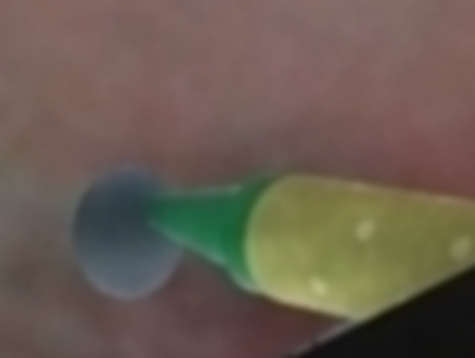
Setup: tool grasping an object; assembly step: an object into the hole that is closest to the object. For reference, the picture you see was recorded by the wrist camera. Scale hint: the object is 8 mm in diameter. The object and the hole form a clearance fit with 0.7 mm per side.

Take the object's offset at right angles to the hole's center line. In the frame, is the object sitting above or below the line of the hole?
Above
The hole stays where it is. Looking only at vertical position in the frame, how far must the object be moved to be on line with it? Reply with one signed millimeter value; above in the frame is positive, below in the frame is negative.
-1.7 mm
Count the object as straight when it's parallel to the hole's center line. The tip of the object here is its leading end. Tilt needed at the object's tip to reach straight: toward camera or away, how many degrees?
Away, 7°
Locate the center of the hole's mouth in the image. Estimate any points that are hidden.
[130, 232]
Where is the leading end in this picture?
[154, 210]
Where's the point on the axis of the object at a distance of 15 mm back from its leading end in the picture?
[304, 240]
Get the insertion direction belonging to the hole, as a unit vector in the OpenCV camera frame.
[-0.58, 0.00, 0.82]
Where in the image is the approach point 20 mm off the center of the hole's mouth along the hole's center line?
[299, 245]
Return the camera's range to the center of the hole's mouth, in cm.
11.0 cm
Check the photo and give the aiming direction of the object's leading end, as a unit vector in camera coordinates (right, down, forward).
[-0.67, -0.10, 0.74]
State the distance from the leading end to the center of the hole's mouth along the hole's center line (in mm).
3.0
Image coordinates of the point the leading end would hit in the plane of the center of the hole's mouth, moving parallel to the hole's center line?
[132, 209]
